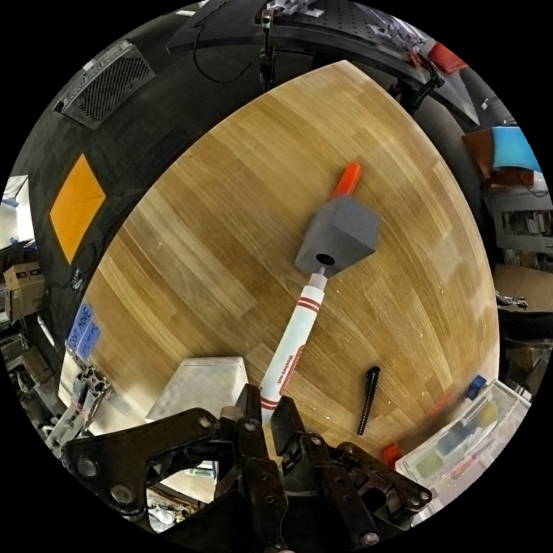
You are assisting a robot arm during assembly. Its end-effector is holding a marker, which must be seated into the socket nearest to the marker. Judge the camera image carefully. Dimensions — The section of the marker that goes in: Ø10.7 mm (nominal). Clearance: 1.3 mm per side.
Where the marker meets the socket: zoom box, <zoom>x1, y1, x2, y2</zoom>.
<zoom>260, 230, 360, 330</zoom>
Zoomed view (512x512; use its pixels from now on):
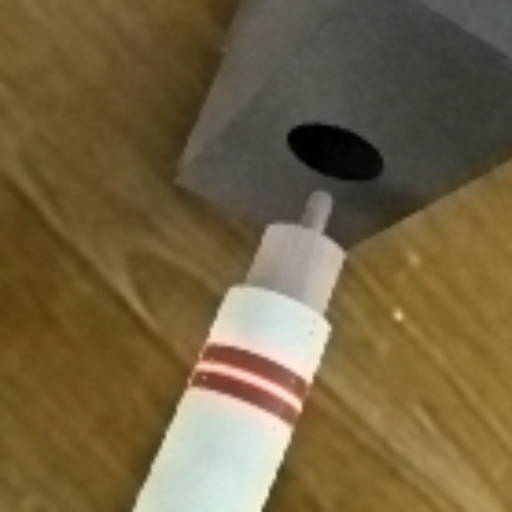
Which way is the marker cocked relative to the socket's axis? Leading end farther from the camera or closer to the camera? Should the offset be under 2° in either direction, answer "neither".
closer
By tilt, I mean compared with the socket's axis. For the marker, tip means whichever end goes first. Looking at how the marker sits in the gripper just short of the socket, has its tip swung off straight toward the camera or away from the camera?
Its tip has swung 3° toward the camera.
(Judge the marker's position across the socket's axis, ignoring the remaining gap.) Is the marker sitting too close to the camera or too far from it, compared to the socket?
Too far
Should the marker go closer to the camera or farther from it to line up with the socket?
Closer
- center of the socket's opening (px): x=335, y=153
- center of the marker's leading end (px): x=324, y=192
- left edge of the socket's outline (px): x=287, y=135
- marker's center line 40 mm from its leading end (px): x=211, y=476
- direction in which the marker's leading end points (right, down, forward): [0.40, -0.87, 0.27]
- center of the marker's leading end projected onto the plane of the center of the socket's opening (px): x=334, y=164
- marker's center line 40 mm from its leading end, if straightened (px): x=216, y=476
